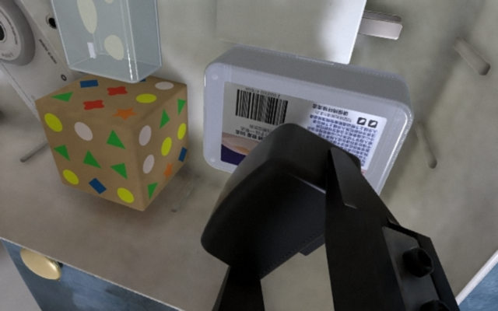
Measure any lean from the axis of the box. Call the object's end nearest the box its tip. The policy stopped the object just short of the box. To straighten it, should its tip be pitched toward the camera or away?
Its tip should be pitched away from the camera.
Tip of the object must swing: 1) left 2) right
2
